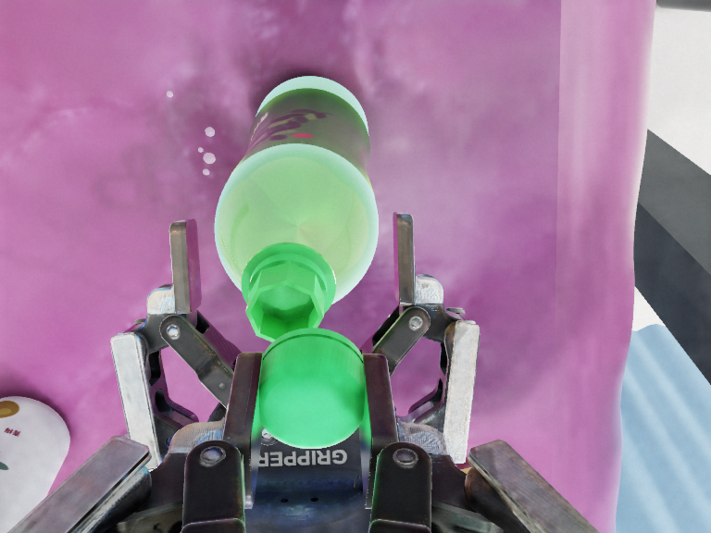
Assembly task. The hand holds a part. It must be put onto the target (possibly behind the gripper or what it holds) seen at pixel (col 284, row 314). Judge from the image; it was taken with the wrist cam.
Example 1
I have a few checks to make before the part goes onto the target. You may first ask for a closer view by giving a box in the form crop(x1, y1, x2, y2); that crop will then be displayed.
crop(230, 220, 440, 430)
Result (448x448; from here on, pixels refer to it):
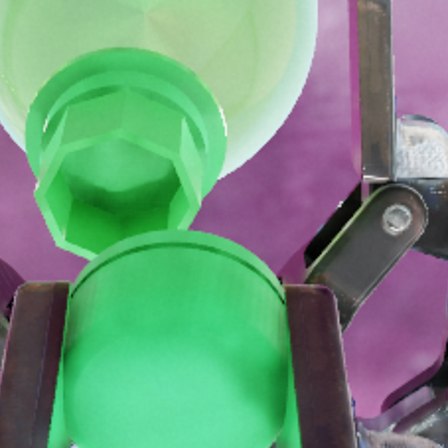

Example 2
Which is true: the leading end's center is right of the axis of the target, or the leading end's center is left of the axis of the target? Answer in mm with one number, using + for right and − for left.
10.1

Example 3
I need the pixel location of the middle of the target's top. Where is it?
(117, 201)

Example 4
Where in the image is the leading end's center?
(177, 322)

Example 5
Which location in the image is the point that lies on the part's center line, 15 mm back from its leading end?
(173, 398)

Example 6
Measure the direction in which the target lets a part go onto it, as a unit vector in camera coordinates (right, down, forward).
[-0.01, -0.47, 0.88]

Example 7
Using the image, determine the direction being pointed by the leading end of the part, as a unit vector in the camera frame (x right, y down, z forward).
[-0.02, -0.49, 0.87]

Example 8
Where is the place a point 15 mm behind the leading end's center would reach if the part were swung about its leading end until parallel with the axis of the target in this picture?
(173, 396)

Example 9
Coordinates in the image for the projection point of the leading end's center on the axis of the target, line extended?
(100, 318)

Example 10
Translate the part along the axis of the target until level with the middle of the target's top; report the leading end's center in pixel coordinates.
(185, 205)
